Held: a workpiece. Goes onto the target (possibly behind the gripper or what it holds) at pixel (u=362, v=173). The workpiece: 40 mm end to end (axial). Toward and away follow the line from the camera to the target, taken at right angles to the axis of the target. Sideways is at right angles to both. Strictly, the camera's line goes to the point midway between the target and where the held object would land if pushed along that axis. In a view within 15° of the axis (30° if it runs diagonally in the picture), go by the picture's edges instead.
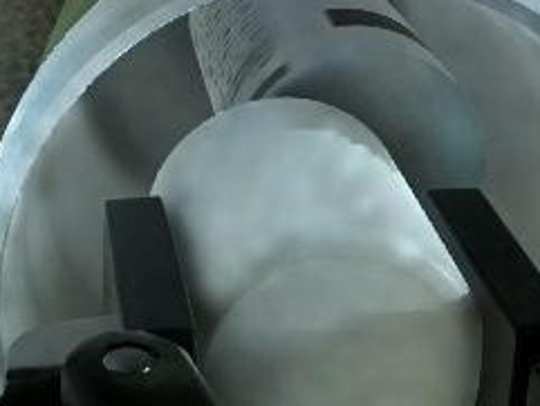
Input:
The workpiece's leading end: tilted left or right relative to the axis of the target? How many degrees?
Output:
Left, 1°
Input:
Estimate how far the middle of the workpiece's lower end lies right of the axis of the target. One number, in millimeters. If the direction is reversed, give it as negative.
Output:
-13.2
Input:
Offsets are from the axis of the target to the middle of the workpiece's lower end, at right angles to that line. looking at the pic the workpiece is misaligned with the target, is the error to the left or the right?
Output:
to the left
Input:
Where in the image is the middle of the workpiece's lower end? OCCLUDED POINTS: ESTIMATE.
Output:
[273, 217]
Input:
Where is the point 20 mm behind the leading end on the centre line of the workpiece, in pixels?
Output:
[300, 288]
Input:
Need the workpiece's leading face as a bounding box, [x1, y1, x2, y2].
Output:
[145, 97, 401, 330]
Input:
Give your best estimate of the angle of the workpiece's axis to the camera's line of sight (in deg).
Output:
27°
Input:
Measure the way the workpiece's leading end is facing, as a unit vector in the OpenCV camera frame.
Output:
[-0.06, -0.33, 0.94]
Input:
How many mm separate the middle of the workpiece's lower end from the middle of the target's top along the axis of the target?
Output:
4.8 mm
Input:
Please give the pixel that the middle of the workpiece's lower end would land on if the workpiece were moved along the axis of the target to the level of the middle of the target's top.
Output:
[269, 202]
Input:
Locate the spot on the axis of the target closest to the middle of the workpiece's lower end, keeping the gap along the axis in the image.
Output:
[369, 187]
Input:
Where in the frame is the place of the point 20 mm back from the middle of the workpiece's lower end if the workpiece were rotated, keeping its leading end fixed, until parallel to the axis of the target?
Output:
[296, 286]
